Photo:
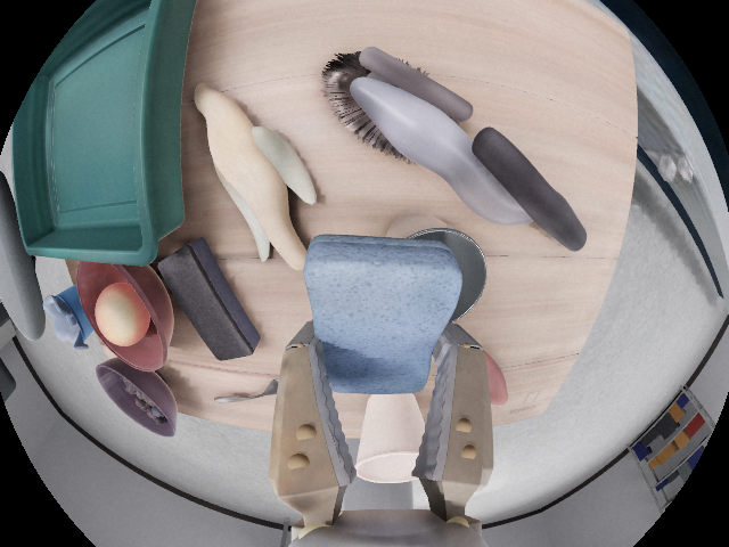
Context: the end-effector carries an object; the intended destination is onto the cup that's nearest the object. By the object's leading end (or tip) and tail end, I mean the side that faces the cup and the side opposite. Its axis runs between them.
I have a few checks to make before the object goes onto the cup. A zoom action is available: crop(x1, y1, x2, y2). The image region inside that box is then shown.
crop(160, 90, 550, 480)
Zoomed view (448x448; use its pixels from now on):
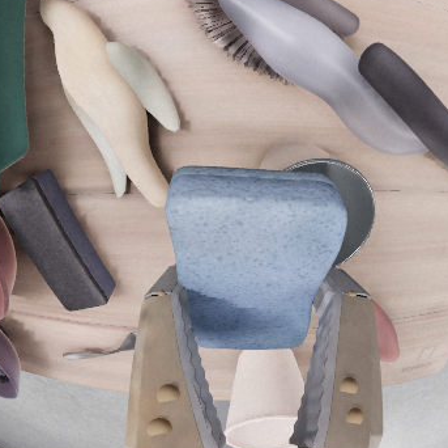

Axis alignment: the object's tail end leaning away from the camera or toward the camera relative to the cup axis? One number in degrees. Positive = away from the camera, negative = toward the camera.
14

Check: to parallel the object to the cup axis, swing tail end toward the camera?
yes

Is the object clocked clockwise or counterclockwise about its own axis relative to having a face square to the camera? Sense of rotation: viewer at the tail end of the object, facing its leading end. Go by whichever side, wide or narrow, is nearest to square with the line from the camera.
clockwise

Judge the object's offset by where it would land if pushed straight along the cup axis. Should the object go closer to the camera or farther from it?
Closer

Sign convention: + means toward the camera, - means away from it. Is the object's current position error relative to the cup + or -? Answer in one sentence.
The error is -.
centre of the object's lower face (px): (251, 266)
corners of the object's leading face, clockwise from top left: (166, 164), (342, 165), (299, 321), (196, 322)
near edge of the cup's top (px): (304, 160)
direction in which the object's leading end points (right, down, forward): [0.01, -0.65, 0.76]
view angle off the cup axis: 31°
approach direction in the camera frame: [0.01, -0.43, 0.90]
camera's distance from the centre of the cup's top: 15.6 cm
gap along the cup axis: 16.3 mm
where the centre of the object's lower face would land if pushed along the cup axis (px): (250, 247)
